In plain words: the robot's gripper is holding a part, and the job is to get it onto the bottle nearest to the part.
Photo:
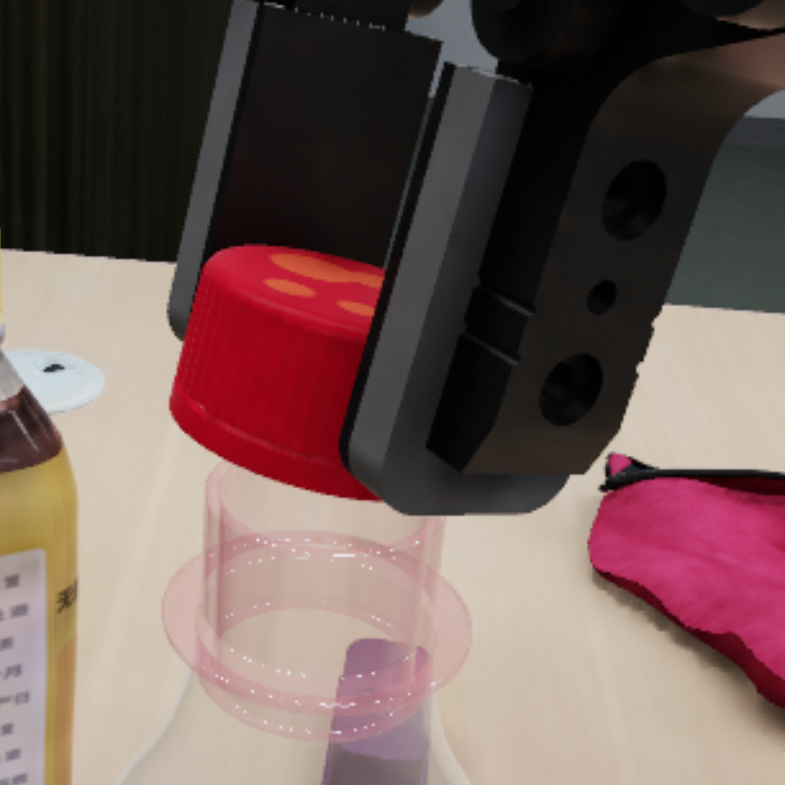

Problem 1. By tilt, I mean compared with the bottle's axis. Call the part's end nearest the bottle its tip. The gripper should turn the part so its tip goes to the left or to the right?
So the tip goes to the right.
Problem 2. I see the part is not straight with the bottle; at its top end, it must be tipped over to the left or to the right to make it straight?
It must be tipped to the left.
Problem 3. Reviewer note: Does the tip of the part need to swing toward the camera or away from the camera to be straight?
The tip needs to swing 7.2° away from the camera.
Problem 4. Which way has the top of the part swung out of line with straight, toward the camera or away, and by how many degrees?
Away from the camera, 7.2°
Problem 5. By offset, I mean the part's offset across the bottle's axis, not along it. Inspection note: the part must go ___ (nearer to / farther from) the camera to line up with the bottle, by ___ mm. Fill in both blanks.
Farther from, 1.2 mm
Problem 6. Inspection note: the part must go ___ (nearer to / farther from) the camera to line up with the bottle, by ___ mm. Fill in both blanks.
Farther from, 1.2 mm
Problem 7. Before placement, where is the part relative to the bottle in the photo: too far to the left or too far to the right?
It's too far to the left.
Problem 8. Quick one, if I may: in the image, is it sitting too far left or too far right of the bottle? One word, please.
left
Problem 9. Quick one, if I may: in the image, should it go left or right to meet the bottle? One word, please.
right
